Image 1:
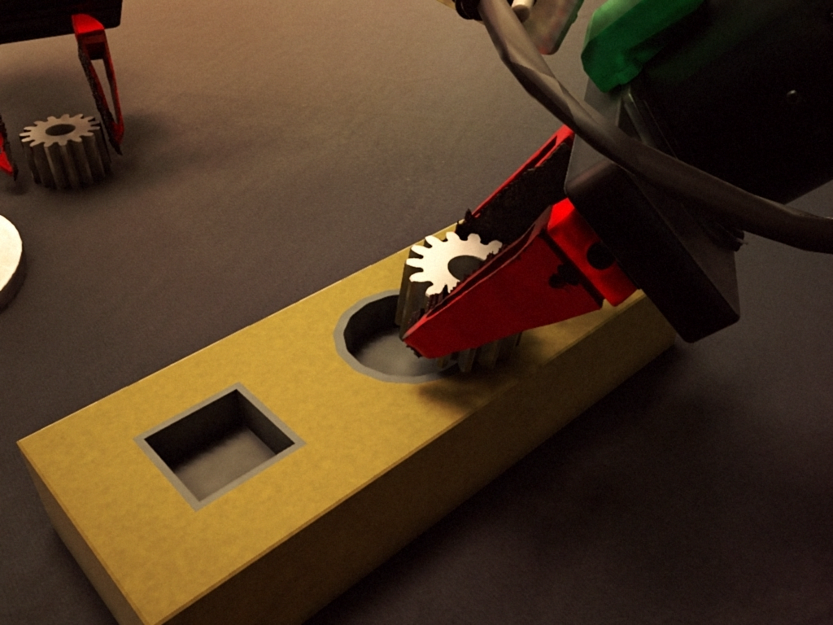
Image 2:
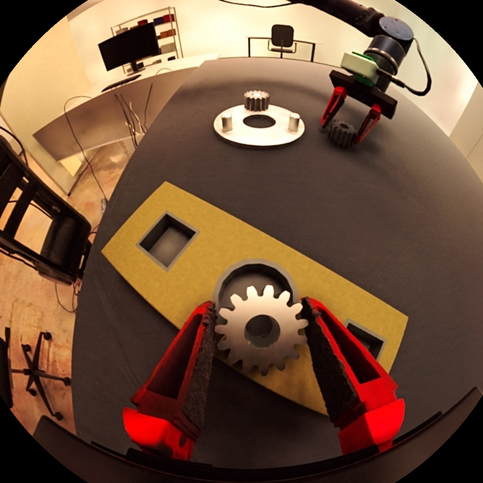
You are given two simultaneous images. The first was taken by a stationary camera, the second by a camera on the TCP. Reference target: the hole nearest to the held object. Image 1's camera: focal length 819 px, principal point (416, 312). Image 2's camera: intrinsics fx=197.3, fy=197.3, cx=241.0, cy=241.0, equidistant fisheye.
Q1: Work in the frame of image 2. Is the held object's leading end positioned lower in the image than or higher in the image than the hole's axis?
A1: Lower
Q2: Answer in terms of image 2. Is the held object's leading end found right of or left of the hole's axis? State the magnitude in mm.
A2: 1 mm right
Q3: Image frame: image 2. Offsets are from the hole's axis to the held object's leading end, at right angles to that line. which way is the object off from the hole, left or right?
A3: right
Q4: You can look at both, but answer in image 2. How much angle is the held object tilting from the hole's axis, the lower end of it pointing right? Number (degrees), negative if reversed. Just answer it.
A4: -0.2
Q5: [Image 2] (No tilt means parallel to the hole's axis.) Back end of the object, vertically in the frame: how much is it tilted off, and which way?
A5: 9.5°, down
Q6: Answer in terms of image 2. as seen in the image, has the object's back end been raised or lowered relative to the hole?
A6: it's been lowered.
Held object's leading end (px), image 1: (457, 329)
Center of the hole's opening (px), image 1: (409, 332)
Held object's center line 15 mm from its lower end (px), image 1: (465, 294)
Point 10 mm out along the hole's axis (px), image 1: (409, 309)
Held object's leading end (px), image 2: (259, 325)
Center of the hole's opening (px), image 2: (256, 298)
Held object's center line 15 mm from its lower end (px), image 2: (260, 328)
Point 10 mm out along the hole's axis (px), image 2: (256, 295)
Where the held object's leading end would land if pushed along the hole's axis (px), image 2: (258, 325)
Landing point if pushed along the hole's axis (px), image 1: (456, 337)
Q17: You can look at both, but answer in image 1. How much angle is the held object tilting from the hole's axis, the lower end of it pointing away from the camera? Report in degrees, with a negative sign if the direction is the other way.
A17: 2.0
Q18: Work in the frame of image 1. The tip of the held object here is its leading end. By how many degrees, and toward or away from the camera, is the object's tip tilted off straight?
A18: 2.0 degrees, away from the camera.
